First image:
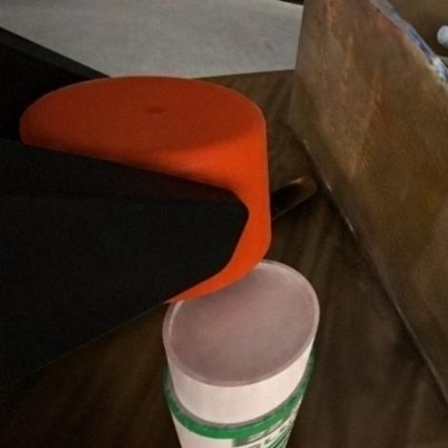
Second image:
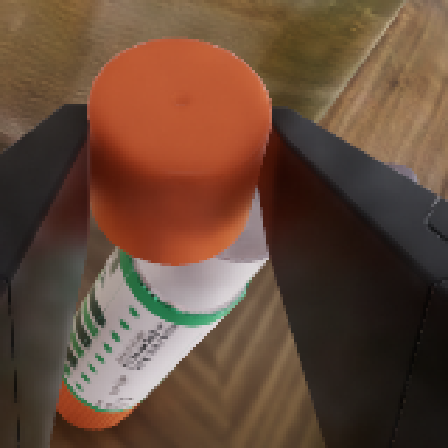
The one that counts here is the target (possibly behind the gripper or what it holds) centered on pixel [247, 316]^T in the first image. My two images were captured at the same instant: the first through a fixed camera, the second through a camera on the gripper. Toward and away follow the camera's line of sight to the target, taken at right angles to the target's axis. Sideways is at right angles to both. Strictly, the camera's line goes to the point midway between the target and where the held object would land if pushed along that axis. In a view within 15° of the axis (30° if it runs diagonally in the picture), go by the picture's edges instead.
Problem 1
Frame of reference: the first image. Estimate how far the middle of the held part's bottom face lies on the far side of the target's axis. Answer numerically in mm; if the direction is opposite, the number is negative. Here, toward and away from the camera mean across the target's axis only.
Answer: 11
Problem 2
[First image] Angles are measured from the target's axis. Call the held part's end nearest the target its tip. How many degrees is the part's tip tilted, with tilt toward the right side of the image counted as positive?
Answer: 3°
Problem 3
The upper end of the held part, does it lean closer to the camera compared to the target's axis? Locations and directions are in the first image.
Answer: no
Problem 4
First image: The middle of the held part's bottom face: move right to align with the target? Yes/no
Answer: yes
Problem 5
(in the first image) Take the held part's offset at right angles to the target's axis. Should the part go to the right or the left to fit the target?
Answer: It should go to the right.
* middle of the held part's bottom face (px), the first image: (180, 242)
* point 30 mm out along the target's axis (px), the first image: (253, 206)
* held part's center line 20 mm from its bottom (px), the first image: (160, 131)
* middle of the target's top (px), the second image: (228, 202)
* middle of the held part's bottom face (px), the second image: (170, 193)
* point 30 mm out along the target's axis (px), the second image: (306, 100)
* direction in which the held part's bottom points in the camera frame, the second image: [-0.03, 0.67, 0.75]
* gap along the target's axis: 7 mm
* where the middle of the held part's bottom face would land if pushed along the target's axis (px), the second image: (156, 215)
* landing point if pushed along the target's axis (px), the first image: (184, 266)
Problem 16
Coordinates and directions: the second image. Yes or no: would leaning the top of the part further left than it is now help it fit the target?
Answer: no
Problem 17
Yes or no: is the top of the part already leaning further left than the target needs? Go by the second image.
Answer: yes
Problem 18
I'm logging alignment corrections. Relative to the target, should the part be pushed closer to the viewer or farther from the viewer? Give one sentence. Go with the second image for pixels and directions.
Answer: It should be pushed farther from the viewer.
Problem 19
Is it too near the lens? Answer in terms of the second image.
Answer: Yes
